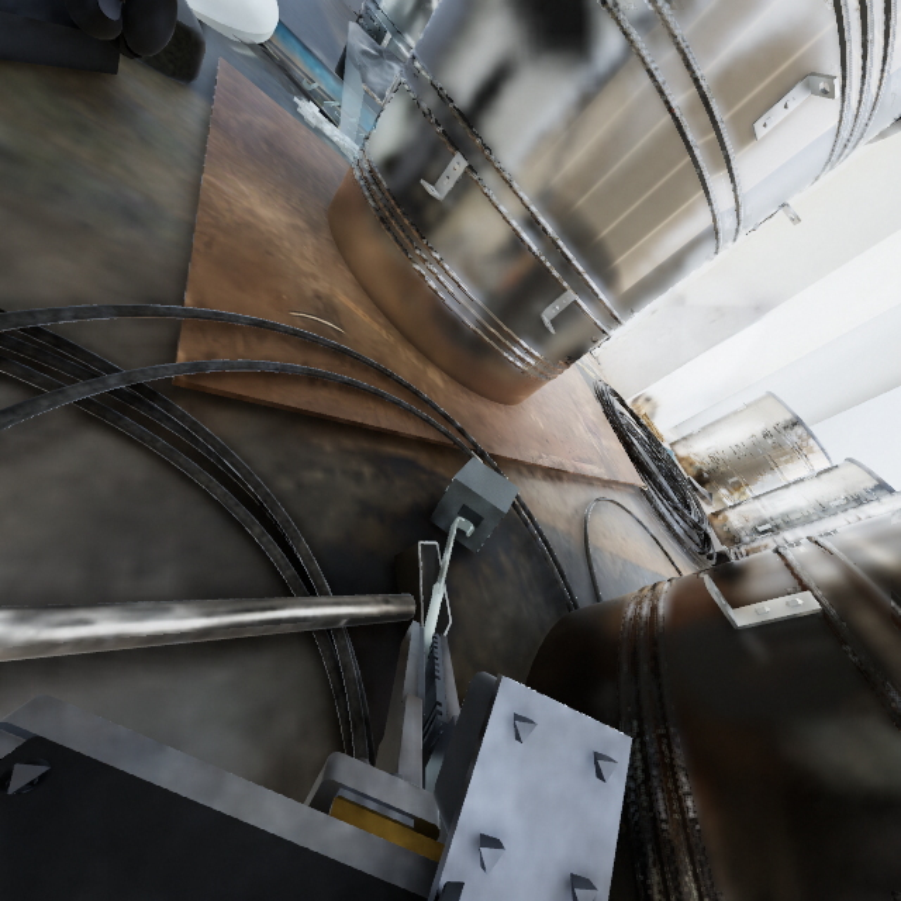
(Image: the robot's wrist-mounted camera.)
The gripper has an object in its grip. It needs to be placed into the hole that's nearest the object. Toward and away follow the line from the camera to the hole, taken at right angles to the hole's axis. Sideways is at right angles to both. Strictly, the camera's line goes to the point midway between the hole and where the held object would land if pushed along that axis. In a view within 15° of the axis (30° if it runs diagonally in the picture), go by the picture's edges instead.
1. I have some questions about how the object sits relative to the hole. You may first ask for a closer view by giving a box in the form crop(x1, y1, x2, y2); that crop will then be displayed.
crop(380, 460, 530, 610)
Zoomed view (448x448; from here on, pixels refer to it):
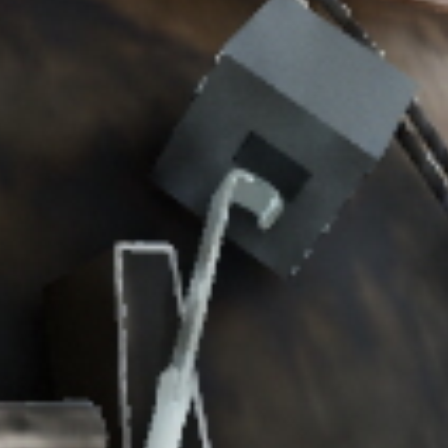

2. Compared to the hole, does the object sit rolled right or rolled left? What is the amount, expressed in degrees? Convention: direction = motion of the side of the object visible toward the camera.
Right, 0.3 degrees

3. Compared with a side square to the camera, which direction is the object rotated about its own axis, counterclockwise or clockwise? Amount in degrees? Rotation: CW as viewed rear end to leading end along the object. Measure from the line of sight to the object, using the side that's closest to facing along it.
Clockwise, 18.1 degrees

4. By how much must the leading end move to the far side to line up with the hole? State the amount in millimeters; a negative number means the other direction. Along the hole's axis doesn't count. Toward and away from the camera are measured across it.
1

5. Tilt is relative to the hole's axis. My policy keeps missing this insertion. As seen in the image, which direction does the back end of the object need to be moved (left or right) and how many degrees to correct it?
Left, 14.7 degrees

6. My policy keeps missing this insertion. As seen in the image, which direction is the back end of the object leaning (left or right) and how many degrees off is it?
Right, 14.7 degrees
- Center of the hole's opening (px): (271, 167)
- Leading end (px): (250, 188)
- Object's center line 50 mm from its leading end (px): (218, 344)
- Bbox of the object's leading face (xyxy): [220, 165, 280, 211]
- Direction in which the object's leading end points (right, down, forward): [0.16, -0.43, 0.89]
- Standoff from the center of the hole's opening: 13 mm
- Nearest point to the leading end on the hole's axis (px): (251, 195)
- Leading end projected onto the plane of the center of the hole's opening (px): (270, 160)
